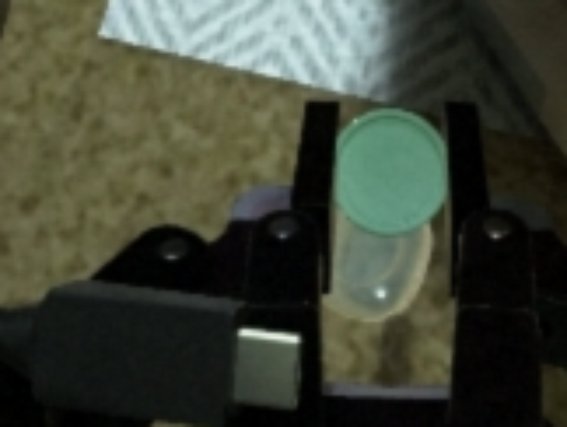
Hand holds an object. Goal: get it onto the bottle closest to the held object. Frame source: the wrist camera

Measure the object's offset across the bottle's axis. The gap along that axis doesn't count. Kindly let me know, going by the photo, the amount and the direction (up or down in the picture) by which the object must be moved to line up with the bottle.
Down, 12.3 mm
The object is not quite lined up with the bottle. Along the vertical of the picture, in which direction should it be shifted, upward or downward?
Downward
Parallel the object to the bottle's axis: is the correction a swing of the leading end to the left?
No
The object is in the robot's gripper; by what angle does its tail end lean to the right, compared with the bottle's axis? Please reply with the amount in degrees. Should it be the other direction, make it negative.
4
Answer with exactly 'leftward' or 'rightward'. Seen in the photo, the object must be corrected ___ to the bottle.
leftward
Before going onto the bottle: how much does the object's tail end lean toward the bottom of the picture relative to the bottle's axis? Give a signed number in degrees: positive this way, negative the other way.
1
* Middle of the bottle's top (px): [358, 242]
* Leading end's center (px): [388, 179]
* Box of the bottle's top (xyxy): [318, 200, 398, 285]
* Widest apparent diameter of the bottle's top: 86 px
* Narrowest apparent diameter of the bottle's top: 80 px
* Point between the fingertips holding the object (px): [390, 143]
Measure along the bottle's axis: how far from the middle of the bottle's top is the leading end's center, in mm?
Hard to tell when looking along the axis: probably 4 to 27 mm. A look from the side would help.
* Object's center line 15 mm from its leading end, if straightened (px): [383, 171]
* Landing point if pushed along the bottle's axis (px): [393, 188]
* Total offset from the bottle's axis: 14.9 mm
